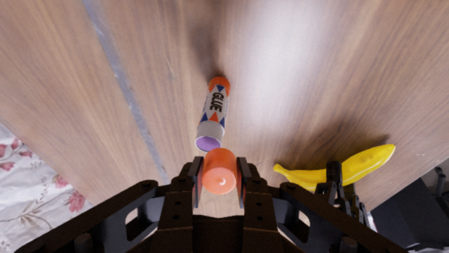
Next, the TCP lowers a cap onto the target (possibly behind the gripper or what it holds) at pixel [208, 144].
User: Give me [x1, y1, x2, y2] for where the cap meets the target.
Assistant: [170, 110, 270, 210]
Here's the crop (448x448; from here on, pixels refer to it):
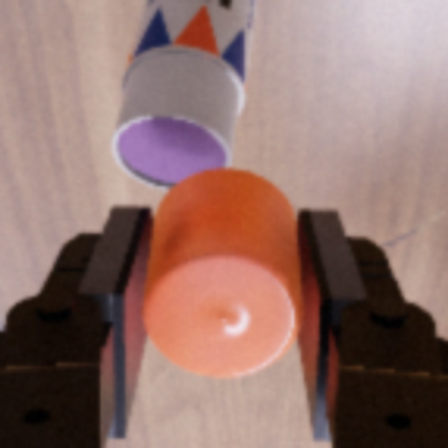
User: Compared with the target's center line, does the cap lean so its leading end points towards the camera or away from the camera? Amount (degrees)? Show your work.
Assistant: If it were straight, the cap would be seen about 56° from end-on
It's seen about 34° from end-on
Its rear end leans 56 - 34 = 22° towards the camera, so its leading end points away from the camera
Final answer: away, 22°
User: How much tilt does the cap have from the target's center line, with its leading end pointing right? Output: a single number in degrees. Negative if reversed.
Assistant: -2
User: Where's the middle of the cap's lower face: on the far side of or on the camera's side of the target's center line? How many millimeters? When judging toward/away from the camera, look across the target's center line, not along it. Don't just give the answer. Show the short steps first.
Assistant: Leading end at (225, 230), target at (171, 155)
Gap along the axis ≈ 18.1 mm
Pushed straight on, it lands at (235, 155)
Its miss has a component of 10.4 px towards the camera
Scale that way ≈ 3.07 px/mm
Offset = 10.4 / 3.07 = 3.4 mm
Final answer: camera's side, 3.4 mm
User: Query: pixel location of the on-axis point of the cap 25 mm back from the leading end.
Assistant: (222, 319)
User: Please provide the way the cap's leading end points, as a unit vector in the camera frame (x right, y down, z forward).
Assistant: [0.00, -0.41, 0.91]
